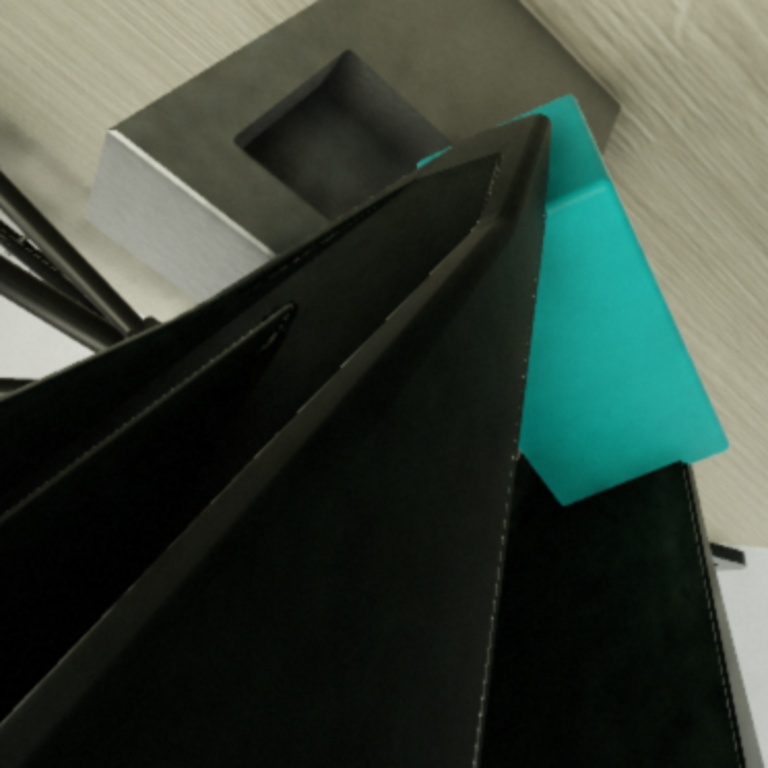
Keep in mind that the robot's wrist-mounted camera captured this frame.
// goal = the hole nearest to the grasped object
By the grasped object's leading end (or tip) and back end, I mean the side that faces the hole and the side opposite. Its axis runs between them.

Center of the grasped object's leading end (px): (488, 333)
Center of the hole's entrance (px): (410, 187)
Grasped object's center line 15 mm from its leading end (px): (580, 295)
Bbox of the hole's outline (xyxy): [229, 47, 537, 344]
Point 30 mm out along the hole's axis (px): (503, 118)
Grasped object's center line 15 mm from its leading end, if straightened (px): (554, 312)
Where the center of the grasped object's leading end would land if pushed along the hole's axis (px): (434, 350)
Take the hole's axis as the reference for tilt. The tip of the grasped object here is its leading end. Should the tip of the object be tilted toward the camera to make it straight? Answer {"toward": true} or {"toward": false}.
{"toward": false}
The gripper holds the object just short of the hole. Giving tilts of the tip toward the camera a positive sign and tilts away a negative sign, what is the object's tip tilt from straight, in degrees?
+35.2°
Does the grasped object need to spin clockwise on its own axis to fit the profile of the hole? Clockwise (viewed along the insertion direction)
Yes
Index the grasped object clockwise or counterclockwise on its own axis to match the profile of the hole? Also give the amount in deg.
3.4° clockwise
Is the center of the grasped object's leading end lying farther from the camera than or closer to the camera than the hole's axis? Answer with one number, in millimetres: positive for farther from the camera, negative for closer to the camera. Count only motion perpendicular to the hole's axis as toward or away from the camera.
-9.7
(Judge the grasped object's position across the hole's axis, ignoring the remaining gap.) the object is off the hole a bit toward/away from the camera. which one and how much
toward, 9.7 mm
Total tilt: 35.5°
